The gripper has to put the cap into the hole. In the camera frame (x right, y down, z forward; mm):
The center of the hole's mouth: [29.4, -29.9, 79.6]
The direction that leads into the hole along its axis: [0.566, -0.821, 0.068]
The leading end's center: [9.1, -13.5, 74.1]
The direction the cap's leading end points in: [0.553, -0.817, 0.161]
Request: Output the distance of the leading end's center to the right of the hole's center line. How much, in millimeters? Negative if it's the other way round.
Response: -7.2
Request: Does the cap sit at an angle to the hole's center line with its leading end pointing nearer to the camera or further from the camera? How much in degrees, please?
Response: 5° further
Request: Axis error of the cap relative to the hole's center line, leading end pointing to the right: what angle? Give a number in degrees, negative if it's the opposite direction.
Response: -1
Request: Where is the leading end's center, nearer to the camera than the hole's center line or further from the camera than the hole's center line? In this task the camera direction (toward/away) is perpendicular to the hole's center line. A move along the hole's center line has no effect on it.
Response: Nearer
